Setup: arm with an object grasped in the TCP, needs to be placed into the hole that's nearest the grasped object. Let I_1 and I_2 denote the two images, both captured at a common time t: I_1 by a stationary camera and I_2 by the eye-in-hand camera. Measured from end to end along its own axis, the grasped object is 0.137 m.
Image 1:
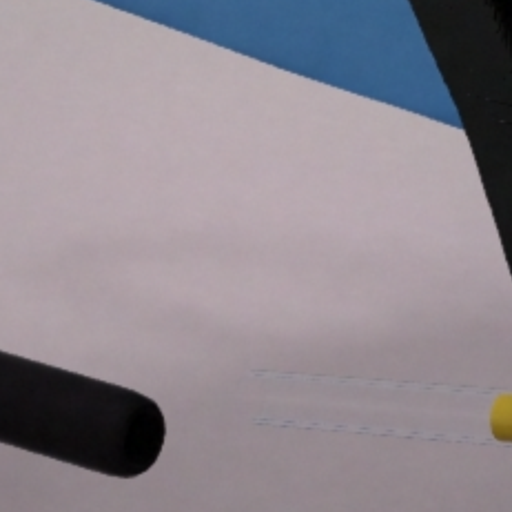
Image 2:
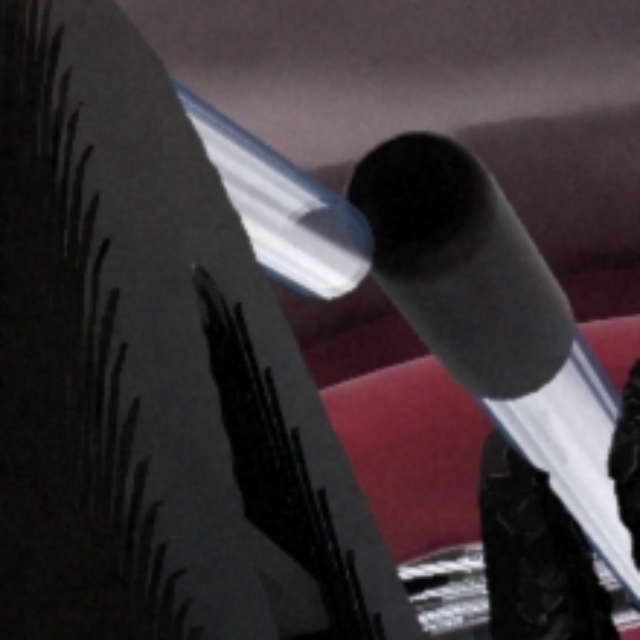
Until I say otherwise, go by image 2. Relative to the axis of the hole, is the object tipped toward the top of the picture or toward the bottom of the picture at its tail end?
Down
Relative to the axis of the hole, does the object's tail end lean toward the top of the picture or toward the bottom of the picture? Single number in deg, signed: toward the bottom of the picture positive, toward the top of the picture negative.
11
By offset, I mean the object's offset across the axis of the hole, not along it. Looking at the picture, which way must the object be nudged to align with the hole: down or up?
Up
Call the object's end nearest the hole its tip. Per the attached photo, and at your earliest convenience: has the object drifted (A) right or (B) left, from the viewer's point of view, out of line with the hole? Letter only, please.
B
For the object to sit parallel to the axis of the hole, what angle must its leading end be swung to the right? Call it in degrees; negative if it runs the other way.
1
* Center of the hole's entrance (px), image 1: (141, 439)
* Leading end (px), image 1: (250, 396)
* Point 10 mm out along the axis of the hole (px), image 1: (215, 464)
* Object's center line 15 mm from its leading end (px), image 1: (368, 406)
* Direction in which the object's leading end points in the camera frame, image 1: [-0.80, -0.05, 0.59]
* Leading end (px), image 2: (325, 248)
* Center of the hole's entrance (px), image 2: (411, 196)
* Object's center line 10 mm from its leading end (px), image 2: (271, 215)
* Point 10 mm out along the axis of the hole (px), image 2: (365, 129)
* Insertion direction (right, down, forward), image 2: [0.27, 0.41, 0.87]
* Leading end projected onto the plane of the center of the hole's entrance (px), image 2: (382, 320)
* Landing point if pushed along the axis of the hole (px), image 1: (162, 367)
